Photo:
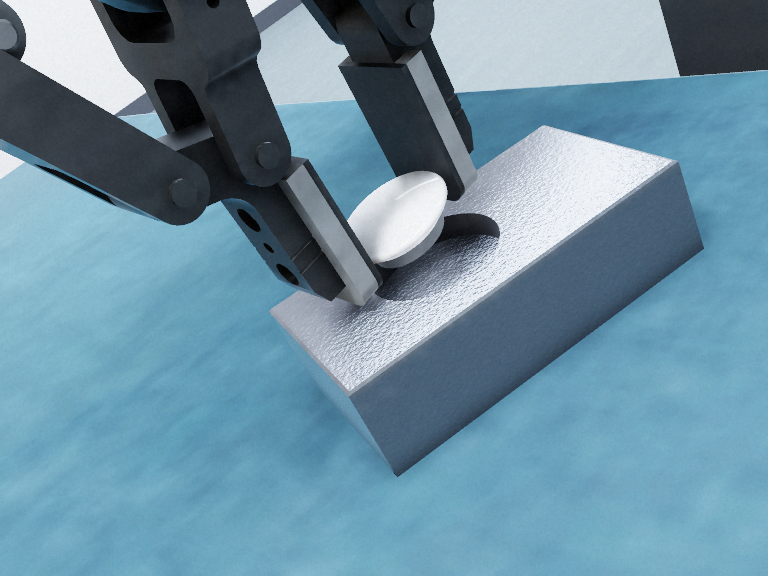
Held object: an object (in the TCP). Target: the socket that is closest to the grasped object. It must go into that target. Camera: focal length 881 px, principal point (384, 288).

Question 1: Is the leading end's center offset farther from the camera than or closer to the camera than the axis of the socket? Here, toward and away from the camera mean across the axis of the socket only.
farther

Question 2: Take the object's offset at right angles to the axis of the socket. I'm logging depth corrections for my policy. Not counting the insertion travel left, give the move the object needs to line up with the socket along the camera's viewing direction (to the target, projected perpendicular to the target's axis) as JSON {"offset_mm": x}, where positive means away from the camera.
{"offset_mm": -4.1}

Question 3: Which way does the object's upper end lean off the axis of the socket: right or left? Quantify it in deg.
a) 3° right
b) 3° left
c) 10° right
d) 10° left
d

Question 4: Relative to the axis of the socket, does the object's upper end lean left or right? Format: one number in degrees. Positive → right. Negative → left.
-10

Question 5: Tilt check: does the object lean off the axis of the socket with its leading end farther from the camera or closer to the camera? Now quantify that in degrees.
farther, 5°

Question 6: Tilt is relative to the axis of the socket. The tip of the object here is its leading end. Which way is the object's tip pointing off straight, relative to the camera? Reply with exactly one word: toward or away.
away

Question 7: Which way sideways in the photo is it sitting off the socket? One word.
left

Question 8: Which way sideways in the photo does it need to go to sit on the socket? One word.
right
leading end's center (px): (408, 237)
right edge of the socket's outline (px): (496, 223)
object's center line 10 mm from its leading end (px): (385, 207)
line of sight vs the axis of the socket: 61°
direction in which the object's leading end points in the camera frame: [0.54, 0.64, 0.55]
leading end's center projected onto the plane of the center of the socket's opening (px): (416, 253)
